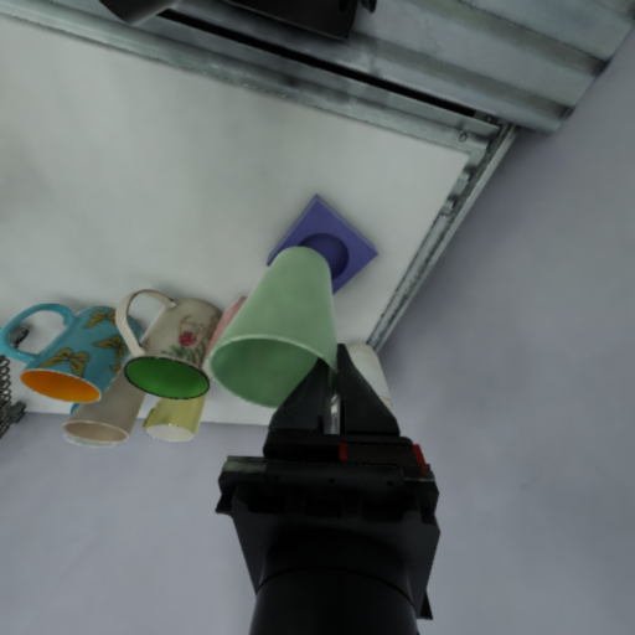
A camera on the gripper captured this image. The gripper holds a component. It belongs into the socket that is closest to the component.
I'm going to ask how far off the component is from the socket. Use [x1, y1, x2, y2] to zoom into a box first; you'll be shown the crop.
[140, 150, 430, 440]
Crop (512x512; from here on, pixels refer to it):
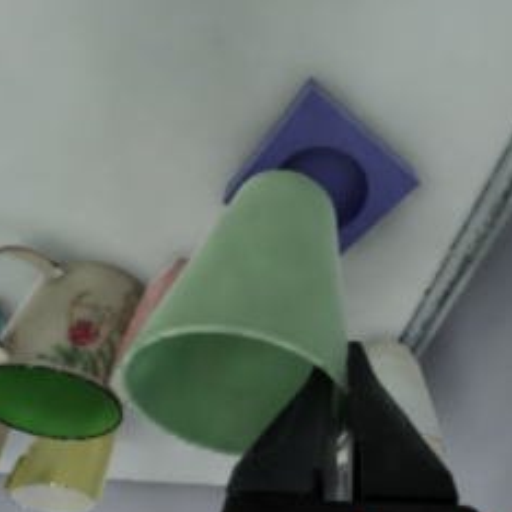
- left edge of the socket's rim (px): [270, 194]
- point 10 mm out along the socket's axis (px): [320, 201]
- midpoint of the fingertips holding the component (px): [344, 369]
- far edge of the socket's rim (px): [319, 233]
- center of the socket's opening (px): [319, 193]
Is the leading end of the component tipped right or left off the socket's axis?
right
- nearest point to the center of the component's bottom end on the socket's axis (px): [322, 231]
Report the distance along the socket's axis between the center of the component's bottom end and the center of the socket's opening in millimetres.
Unclear at this size: roughly 19 to 50 mm. A closer look would help.
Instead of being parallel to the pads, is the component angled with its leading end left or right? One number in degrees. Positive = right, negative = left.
2
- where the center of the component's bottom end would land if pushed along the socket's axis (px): [286, 178]
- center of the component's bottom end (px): [284, 215]
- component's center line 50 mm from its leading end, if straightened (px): [283, 269]
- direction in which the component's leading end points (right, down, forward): [0.10, -0.69, 0.72]
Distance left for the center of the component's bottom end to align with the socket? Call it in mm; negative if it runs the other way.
-23
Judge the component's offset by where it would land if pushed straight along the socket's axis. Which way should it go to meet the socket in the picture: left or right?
Right
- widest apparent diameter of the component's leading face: 102 px
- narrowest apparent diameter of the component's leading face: 84 px
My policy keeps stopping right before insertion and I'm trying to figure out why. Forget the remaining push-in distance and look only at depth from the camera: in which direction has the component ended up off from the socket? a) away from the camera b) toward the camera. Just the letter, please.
b
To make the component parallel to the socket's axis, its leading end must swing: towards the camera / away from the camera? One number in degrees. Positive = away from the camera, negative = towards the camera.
0
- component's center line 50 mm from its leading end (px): [270, 269]
